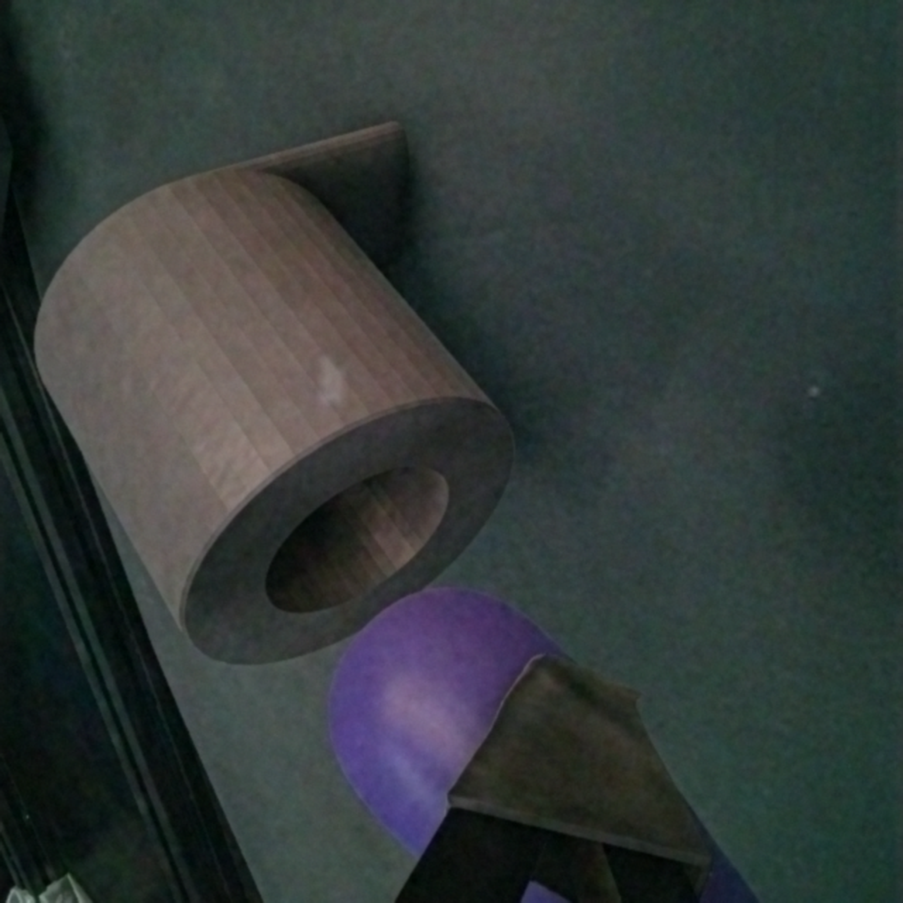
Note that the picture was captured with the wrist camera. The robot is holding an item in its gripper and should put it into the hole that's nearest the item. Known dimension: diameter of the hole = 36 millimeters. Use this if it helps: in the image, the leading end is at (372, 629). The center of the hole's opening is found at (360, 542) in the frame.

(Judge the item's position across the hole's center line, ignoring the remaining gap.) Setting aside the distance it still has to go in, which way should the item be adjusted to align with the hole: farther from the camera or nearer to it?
Farther
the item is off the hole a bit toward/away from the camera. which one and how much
toward, 17.7 mm
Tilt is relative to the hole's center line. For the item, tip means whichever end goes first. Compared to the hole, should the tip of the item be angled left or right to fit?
Right.
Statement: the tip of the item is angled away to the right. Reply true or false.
false
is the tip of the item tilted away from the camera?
no
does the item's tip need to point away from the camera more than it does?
yes
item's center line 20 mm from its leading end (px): (467, 727)
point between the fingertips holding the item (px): (516, 750)
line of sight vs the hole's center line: 62 degrees
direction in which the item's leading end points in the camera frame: [-0.69, -0.62, 0.37]
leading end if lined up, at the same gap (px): (429, 642)
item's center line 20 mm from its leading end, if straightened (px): (447, 741)
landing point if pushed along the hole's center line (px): (299, 520)
